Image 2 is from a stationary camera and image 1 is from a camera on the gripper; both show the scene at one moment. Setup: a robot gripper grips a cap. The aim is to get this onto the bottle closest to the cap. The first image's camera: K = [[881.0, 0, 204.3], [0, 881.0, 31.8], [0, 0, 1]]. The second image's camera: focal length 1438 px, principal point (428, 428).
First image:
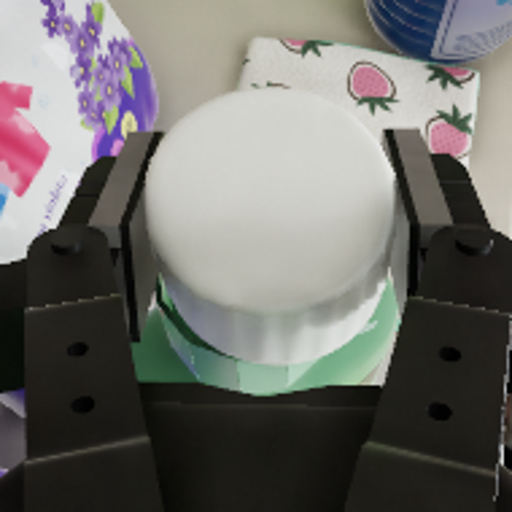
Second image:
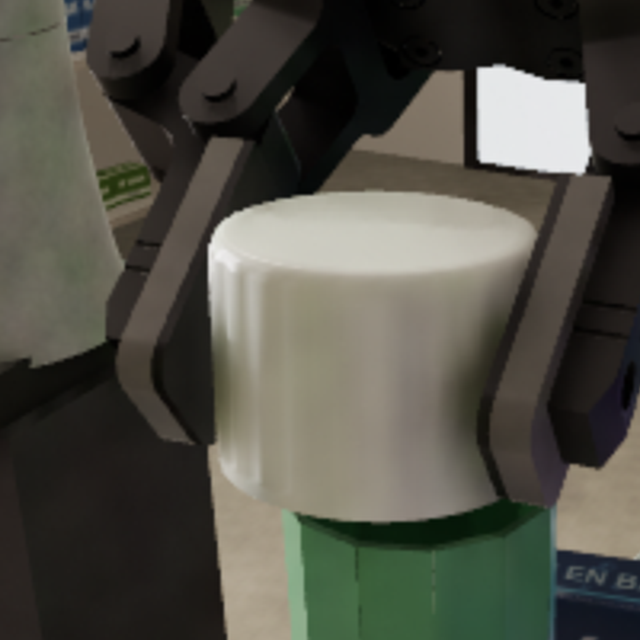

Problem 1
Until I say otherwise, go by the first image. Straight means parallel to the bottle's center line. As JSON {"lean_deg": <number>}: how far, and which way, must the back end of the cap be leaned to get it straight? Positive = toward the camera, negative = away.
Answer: {"lean_deg": -3}
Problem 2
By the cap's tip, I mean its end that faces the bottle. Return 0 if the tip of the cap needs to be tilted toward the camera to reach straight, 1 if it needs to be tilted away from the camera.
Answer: 0
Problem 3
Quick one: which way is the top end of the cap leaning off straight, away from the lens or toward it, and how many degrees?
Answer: Toward the lens, 3°
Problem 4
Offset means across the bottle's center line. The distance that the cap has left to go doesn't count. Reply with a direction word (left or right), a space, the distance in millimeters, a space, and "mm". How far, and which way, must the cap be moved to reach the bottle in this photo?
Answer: left 6.1 mm
